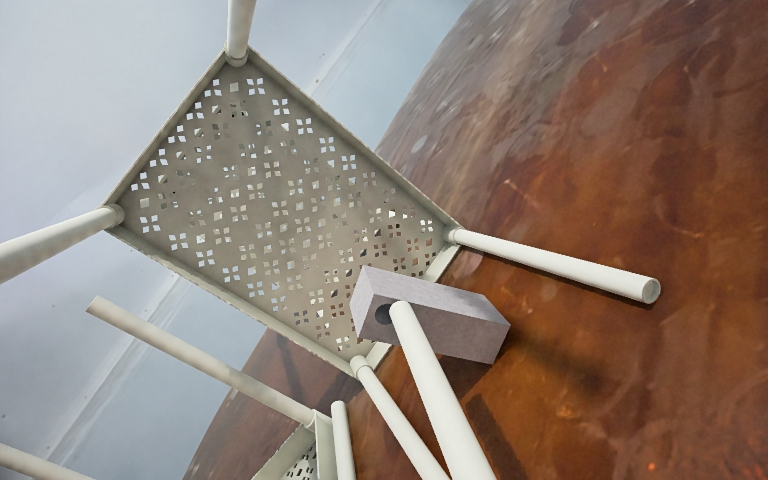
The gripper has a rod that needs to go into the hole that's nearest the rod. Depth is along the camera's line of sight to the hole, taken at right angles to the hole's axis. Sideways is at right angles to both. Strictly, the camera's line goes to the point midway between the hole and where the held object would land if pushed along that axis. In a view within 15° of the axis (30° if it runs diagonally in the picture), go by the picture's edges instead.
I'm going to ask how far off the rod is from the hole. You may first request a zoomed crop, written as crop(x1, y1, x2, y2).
crop(350, 270, 450, 370)
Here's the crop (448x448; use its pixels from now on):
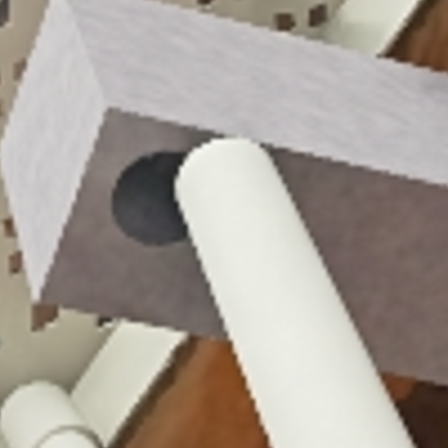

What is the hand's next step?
Move the rod 10 mm to the left and 2 mm away from the viewer. Then slide it straight in.
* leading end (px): x=226, y=183
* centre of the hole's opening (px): x=163, y=198
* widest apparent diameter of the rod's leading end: 102 px
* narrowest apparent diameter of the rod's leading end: 89 px
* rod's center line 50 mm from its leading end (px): x=305, y=364
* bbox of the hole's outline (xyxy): [110, 150, 215, 245]
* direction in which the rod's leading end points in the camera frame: [-0.17, -0.32, 0.93]
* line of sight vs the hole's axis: 31°
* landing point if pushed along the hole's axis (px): x=216, y=162
